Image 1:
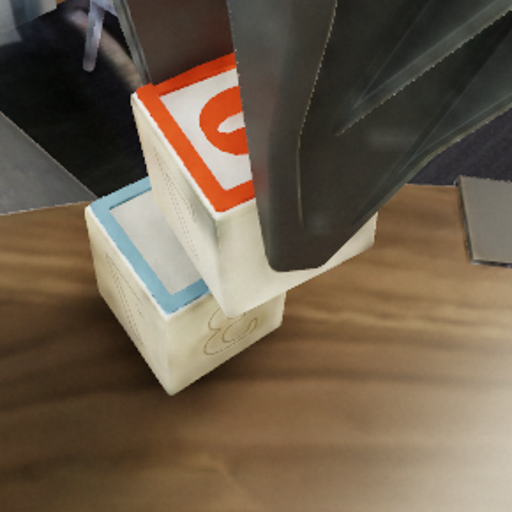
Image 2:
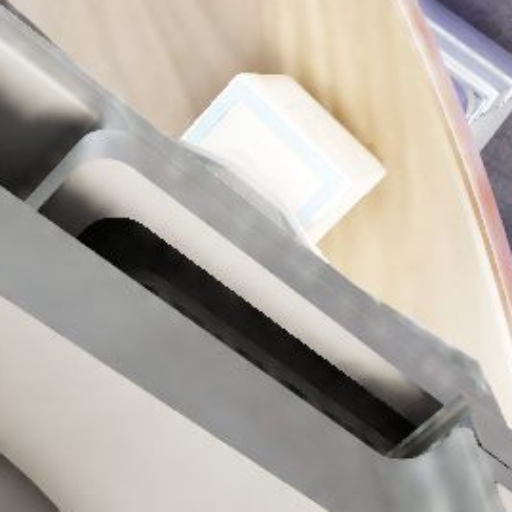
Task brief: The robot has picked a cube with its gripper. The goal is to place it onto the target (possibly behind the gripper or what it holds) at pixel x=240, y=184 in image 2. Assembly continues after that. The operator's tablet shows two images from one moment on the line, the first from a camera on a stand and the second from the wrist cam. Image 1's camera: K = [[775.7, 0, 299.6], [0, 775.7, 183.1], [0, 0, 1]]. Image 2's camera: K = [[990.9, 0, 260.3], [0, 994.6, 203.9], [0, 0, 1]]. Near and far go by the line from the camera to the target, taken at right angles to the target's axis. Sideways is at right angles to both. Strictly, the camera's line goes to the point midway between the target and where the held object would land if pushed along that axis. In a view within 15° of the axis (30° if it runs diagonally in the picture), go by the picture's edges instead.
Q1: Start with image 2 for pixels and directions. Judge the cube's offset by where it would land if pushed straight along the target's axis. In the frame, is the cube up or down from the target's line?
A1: It's down from the line in the frame.
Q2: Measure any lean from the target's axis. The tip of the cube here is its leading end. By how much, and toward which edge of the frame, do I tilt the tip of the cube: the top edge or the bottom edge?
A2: 6° toward the top edge
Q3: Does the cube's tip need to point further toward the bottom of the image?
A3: No
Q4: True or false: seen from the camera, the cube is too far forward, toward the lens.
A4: False
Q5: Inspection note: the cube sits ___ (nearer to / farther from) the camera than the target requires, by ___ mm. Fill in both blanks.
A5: Farther from, 6.3 mm
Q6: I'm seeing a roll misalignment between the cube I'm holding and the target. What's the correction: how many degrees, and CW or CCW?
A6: 6° CCW
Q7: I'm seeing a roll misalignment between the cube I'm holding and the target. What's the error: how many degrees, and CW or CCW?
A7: 6° CW
